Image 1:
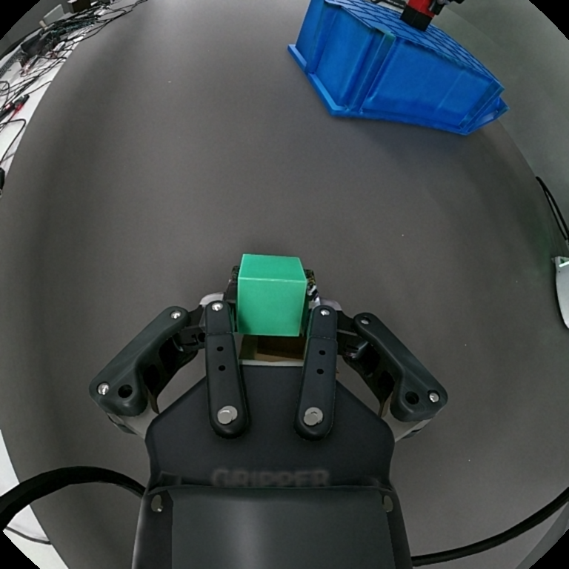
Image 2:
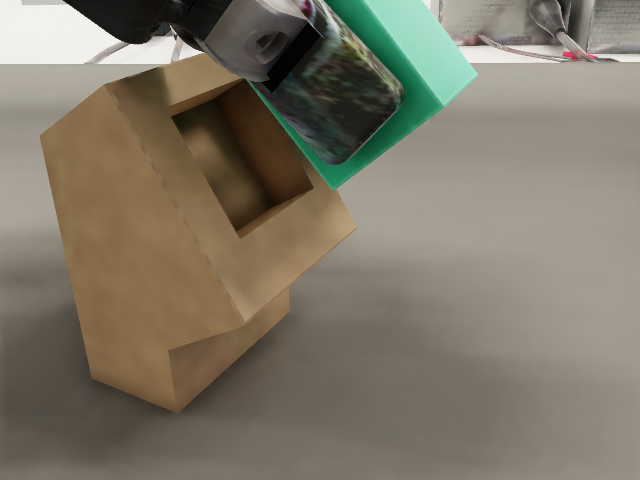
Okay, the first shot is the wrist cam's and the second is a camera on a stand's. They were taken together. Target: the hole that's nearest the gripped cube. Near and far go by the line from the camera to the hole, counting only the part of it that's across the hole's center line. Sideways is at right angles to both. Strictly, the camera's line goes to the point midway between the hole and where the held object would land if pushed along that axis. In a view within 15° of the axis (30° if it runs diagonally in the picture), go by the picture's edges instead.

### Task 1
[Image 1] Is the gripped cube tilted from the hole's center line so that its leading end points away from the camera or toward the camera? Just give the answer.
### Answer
away
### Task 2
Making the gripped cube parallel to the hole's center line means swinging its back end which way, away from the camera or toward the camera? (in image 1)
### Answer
away
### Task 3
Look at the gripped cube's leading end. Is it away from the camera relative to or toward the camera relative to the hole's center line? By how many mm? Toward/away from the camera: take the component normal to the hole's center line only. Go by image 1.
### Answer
toward, 1 mm
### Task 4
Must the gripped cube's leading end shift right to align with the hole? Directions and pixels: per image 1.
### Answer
yes
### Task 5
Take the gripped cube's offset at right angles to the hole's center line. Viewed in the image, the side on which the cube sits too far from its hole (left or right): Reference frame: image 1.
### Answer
Left
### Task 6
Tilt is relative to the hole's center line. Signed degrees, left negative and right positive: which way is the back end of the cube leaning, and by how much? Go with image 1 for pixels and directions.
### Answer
-5°
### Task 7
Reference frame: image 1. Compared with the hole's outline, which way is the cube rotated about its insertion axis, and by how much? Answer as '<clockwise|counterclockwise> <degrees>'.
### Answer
counterclockwise 2
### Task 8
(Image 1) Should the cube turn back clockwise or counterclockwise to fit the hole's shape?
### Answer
clockwise
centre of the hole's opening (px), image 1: (285, 343)
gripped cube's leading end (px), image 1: (267, 318)
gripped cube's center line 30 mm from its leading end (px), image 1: (271, 274)
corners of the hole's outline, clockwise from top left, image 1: (258, 327), (307, 334), (316, 361), (256, 353)
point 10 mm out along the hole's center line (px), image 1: (288, 329)
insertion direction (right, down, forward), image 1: [-0.20, 0.95, 0.26]
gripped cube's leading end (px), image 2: (316, 116)
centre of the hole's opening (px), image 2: (246, 151)
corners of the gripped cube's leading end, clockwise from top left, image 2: (242, 76), (303, 51), (379, 150), (332, 192)
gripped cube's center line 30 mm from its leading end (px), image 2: (402, 43)
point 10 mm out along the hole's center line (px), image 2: (273, 136)
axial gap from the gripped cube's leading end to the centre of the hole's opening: 15 mm
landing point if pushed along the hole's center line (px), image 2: (277, 138)
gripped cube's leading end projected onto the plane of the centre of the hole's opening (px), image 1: (263, 339)
